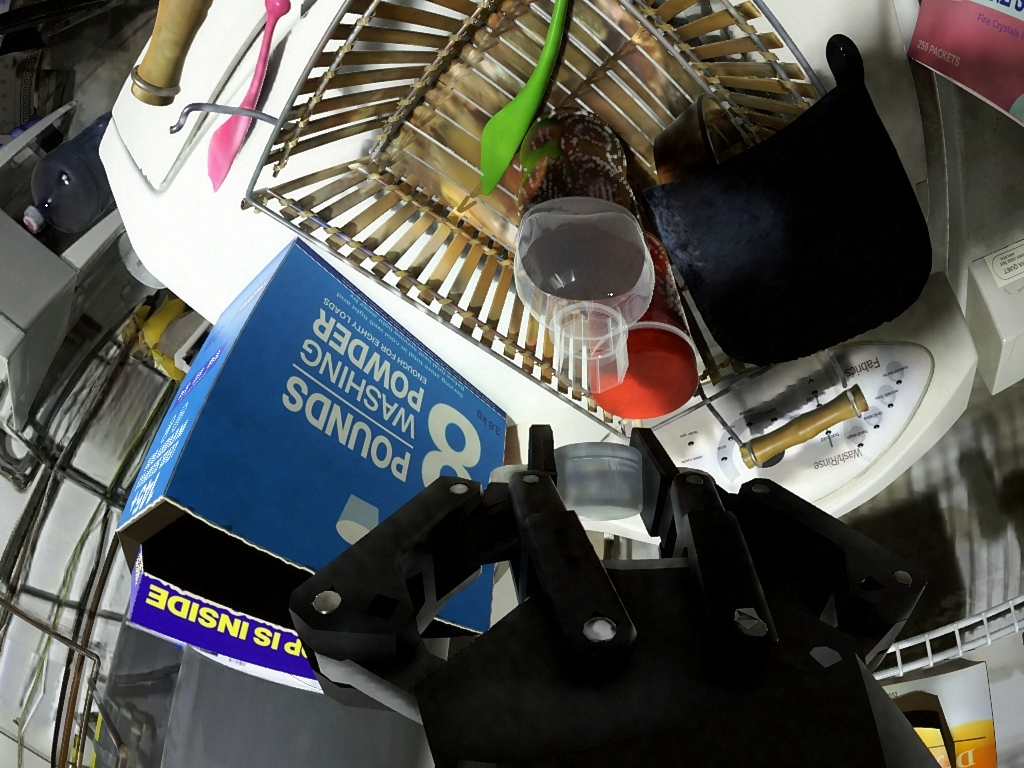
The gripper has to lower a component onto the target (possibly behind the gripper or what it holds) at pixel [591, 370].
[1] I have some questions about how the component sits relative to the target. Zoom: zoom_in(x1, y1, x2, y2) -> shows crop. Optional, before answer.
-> zoom_in(460, 330, 730, 600)
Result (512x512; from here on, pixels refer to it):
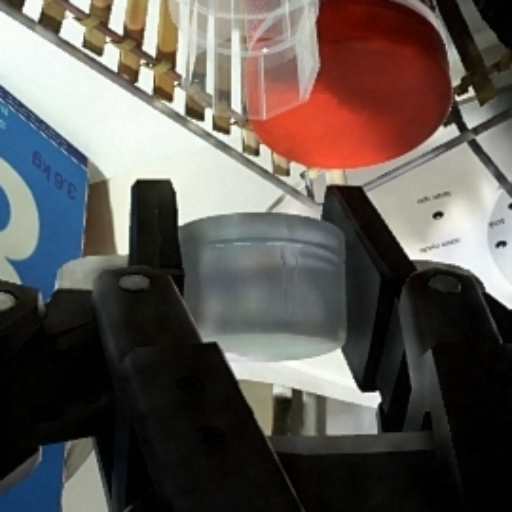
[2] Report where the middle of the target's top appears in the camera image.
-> (249, 77)
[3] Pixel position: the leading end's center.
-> (255, 240)
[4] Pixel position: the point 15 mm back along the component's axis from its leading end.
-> (256, 324)
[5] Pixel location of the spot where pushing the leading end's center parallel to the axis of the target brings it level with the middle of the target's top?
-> (252, 101)
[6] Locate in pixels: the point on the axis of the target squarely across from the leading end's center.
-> (253, 218)
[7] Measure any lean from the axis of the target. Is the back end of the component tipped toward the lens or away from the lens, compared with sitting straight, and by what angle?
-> Away from the lens, 14°
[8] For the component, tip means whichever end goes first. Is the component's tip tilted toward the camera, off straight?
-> Yes.
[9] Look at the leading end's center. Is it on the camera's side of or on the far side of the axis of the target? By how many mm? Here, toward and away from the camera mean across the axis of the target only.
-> Far side, 7 mm
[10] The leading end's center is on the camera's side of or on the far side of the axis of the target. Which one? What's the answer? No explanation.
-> Far side
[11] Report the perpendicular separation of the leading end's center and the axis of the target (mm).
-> 7 mm
